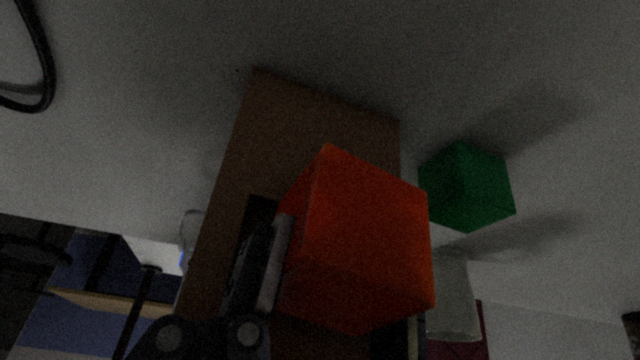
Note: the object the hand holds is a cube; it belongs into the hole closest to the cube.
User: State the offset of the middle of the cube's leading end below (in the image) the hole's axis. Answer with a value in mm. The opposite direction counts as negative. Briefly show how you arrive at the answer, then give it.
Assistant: Leading end at (315, 265), hole at (289, 253)
Gap along the axis ≈ 15.4 mm
Pushed straight in, it lands at (304, 273)
Its miss has a component of 18.9 px toward the bottom of the picture
Scale that way ≈ 1.99 px/mm
Offset = 18.9 / 1.99 = 9.5 mm
So: 9.5
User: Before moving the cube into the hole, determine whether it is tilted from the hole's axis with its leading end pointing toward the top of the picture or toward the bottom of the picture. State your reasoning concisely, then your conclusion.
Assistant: Leading end at (315, 265)
30 mm back along its center line: (349, 239)
If it were straight, that would be at (342, 246)
The difference has a component of 8.5 px toward the top of the picture
At about 2.46 px/mm, that's 8.5 / 2.46 = 3.5 mm
Its rear end leans asin(3.5 / 30) = 7° that way, so its leading end points toward the bottom of the picture
So: Down
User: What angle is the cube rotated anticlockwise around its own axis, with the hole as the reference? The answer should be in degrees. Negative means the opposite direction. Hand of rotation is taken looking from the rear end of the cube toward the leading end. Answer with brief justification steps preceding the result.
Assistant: Across its leading end, its midline runs from (265, 246) to (360, 283)
Matched to the hole, that would run from (264, 252) to (360, 278)
So it's rolled about 6° clockwise
So: -6
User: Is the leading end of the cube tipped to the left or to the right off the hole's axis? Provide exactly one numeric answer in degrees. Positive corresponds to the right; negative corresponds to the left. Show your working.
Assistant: Leading end at (315, 265)
30 mm back along its center line: (349, 239)
If it were straight, that would be at (342, 246)
The difference has a component of 7.8 px to the right
At about 2.34 px/mm, that's 7.8 / 2.34 = 3.3 mm
Its rear end leans asin(3.3 / 30) = 6° that way, so its leading end points to the left
So: -6
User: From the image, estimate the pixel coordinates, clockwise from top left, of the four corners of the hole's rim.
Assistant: (249, 193), (340, 218), (332, 318), (222, 297)
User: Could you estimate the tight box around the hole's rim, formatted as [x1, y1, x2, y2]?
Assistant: [222, 193, 340, 318]
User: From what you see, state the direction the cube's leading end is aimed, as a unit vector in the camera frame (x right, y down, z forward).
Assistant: [-0.46, 0.53, 0.71]
